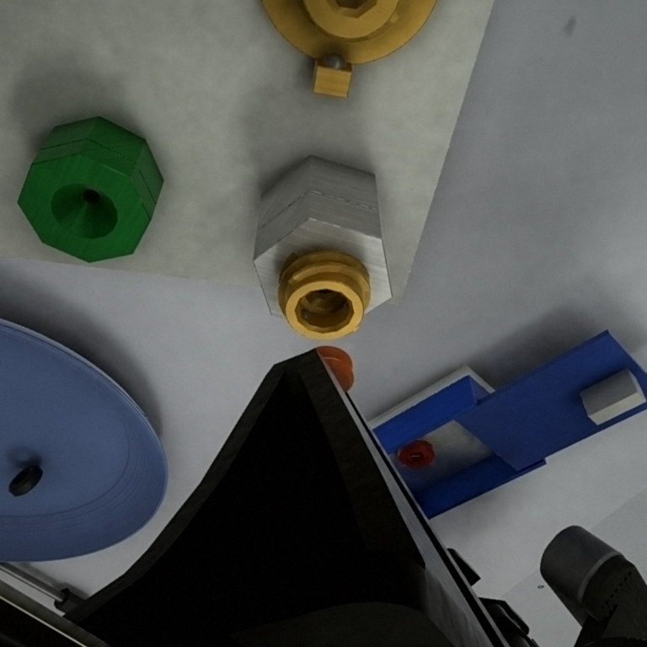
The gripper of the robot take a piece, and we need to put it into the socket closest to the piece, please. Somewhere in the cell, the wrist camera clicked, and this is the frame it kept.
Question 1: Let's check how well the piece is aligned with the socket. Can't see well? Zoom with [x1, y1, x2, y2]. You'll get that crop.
[210, 180, 420, 390]
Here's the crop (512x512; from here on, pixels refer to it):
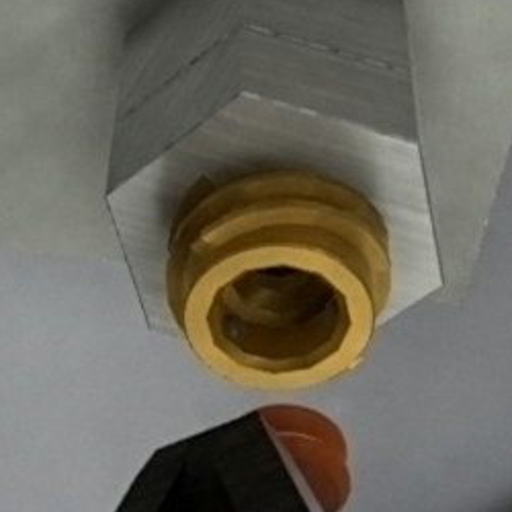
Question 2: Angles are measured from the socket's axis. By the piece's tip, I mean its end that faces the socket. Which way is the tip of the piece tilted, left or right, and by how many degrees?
Left, 3 degrees
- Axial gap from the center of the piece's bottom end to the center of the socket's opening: 22.8 mm
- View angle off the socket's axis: 41°
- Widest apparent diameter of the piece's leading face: 131 px
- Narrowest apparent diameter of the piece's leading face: 95 px
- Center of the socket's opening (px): [278, 320]
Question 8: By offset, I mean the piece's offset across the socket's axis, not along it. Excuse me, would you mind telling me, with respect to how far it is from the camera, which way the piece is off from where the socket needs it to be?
Too near the camera
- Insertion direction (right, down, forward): [0.00, -0.67, 0.74]
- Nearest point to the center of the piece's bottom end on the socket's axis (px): [279, 481]
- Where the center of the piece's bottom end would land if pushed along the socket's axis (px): [279, 282]
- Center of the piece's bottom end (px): [280, 443]
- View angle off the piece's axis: 44°
